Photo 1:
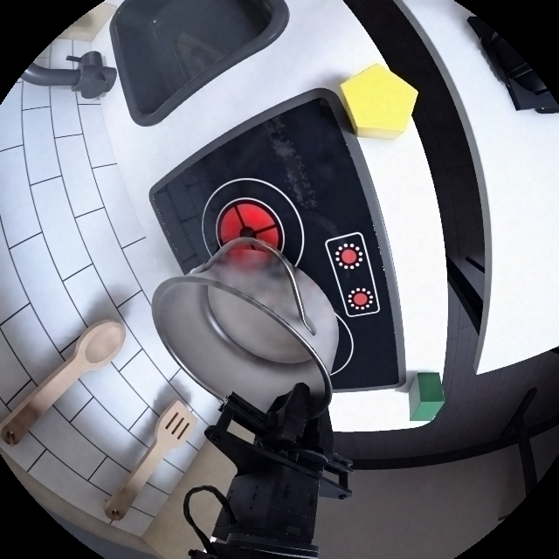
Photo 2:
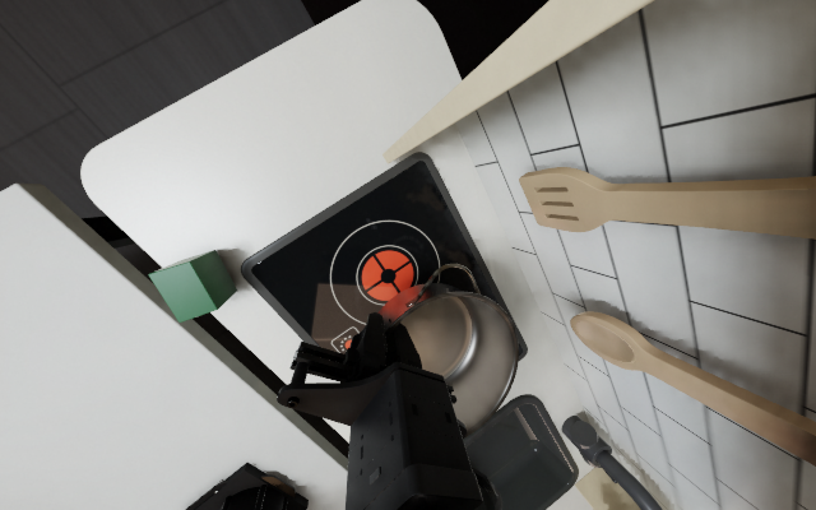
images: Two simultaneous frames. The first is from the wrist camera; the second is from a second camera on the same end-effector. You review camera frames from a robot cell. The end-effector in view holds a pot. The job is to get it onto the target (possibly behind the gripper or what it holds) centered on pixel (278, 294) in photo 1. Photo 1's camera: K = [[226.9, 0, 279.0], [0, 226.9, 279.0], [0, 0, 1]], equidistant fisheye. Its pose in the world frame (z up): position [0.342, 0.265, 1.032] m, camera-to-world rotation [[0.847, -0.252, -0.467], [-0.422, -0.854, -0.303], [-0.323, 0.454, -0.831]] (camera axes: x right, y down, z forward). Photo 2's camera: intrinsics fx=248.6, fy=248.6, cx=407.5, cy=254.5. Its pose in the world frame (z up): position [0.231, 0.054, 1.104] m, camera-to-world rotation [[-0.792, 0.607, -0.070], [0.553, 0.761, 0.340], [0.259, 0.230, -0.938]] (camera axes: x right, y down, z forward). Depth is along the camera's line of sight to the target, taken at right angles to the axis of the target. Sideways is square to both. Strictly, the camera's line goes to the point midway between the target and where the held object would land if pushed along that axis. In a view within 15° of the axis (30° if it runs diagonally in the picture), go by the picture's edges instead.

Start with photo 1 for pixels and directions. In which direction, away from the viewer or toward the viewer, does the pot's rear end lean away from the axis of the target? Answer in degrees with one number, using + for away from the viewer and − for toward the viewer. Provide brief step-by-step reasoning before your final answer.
If it were straight, the pot would be seen about 43° from end-on
It's seen about 48° from end-on
Its rear end leans 48 - 43 = 5° away from the viewer, so its leading end points toward the viewer
Final answer: 5
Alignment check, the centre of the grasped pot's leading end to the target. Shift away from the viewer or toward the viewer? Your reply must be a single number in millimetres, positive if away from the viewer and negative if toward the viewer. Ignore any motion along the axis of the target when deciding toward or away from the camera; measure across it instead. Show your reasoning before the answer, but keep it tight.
Photo 1: leading end at (264, 315), target at (278, 294)
Photo 2: leading end at (423, 339), target at (413, 318)
Let g be the gap along the axis, d the offset away from photo 1's camera, and s the offset to the right in photo 1
s ≈ -0.4 mm
In photo 1 it looks 18.2 mm out along the axis: 0.6 g + 0.8 d = 18.2
In photo 2 it looks 19.8 mm out along the axis: 0.54 g - 0.58 d - 0.61 s = 19.8
Solving: g = 33.6 mm, d = -2.4 mm
Final answer: 2.4
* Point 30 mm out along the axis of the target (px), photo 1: (265, 315)
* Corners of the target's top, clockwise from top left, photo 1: (151, 195), (324, 95), (399, 383), (256, 388)
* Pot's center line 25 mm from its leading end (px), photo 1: (248, 338)
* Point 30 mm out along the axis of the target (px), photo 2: (423, 334)
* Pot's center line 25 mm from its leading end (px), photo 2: (434, 353)
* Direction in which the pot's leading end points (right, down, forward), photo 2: [-0.31, -0.16, 0.94]
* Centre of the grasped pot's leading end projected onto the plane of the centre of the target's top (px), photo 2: (413, 321)
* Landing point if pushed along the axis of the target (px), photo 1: (279, 292)
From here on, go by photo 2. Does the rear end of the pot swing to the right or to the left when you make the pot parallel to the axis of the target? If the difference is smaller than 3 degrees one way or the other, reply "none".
Left
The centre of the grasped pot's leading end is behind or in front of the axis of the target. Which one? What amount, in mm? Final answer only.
Behind, 2.1 mm
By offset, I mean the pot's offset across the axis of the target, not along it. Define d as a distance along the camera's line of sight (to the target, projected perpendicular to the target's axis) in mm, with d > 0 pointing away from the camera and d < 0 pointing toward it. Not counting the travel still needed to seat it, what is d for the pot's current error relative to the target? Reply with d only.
2.1
